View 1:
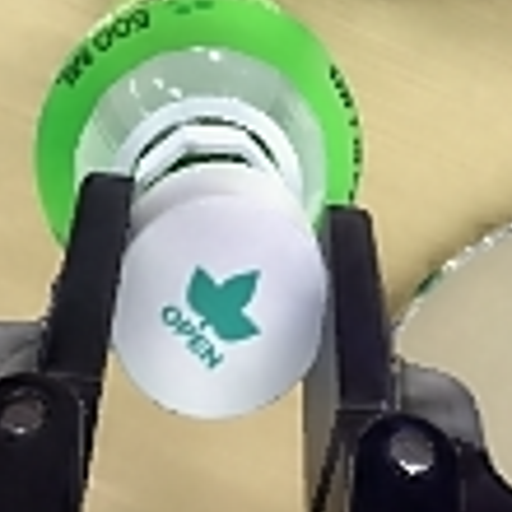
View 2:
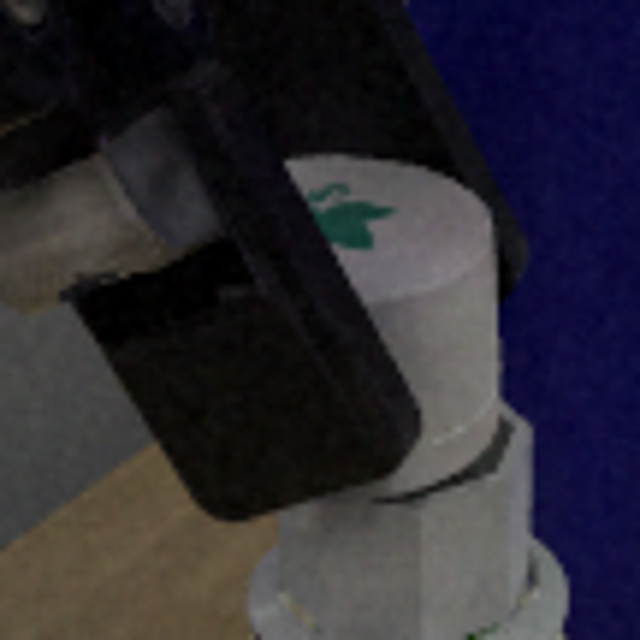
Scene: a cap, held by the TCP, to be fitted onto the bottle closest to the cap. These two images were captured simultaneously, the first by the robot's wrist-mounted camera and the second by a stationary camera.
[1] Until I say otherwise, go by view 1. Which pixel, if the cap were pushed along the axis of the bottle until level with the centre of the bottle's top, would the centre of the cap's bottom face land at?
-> (215, 257)
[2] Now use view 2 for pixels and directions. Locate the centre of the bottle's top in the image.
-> (403, 436)
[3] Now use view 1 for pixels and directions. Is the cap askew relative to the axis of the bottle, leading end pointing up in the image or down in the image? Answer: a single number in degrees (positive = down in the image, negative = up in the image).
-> 0
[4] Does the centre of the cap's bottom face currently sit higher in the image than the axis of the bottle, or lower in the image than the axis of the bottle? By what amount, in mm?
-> 5.6 mm lower
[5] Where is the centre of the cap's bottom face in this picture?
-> (216, 262)
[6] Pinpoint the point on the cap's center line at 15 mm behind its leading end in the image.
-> (219, 293)
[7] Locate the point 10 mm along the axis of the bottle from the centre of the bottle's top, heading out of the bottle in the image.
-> (210, 237)
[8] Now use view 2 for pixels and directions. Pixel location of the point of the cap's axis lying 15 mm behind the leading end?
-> (335, 278)
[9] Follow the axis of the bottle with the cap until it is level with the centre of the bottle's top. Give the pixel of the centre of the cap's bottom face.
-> (343, 437)
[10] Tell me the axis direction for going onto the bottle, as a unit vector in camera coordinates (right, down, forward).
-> [-0.03, 0.82, 0.57]
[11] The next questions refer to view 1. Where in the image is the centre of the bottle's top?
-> (209, 220)
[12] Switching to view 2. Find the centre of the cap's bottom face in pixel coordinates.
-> (342, 418)
